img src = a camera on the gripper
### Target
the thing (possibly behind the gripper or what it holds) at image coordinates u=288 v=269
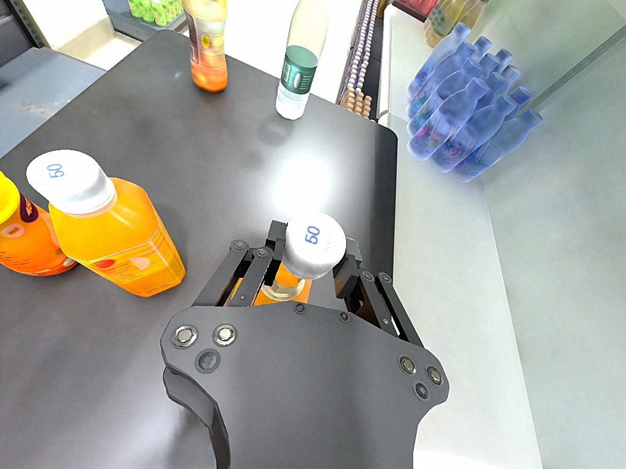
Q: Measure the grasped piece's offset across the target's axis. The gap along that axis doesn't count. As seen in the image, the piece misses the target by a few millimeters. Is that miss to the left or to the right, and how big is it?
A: To the right, 5 mm
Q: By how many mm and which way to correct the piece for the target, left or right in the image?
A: 5 mm left
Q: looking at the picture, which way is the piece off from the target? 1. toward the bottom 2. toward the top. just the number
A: 2
